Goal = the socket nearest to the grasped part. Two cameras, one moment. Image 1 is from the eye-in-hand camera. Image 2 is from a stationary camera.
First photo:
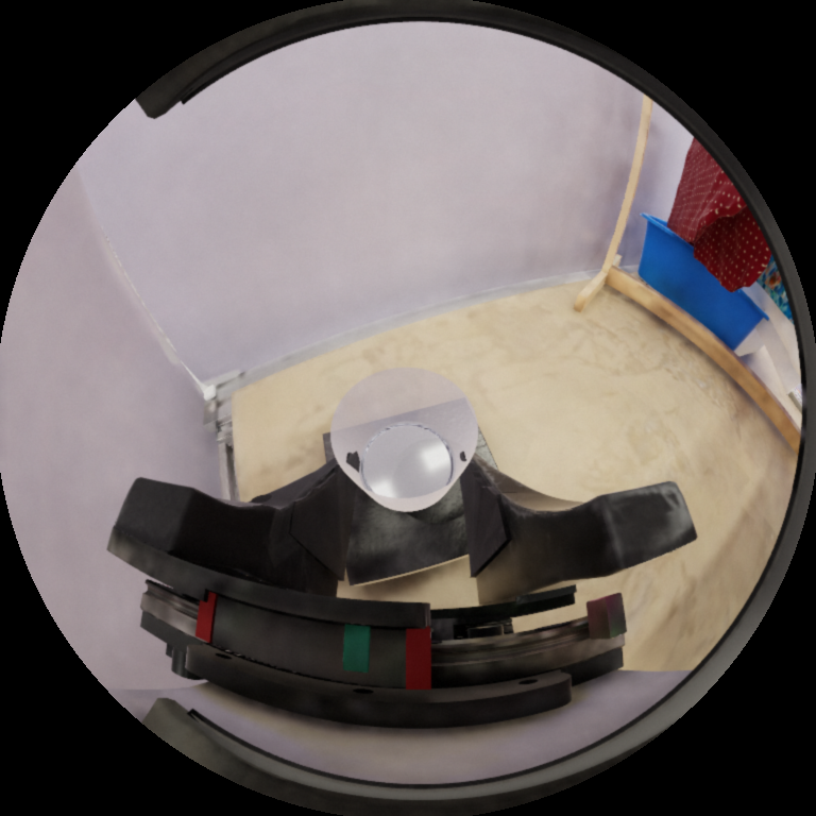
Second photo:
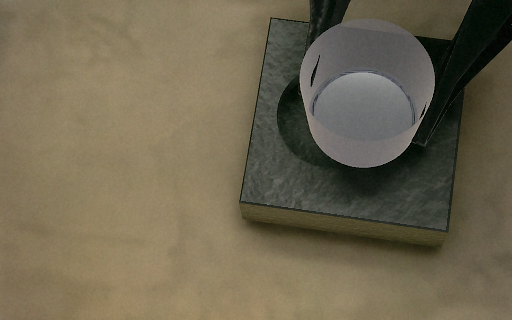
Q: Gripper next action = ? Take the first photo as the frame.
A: Swing the grasped part's upper end 3° away from the camera, pivoting on its bottom. Move the grasped part 16.6 mm right and 0.9 mm toward the camera. Then push it straight in.
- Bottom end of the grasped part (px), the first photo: [407, 464]
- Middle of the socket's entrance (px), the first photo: [436, 478]
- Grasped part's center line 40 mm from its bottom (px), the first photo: [404, 431]
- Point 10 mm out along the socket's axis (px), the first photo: [436, 471]
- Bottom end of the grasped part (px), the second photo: [362, 117]
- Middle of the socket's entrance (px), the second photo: [331, 115]
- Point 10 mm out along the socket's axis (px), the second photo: [332, 108]
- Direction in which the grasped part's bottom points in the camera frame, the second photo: [0.04, 0.35, 0.94]
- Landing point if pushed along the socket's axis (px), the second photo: [361, 130]
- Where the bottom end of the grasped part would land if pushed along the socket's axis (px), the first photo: [408, 476]
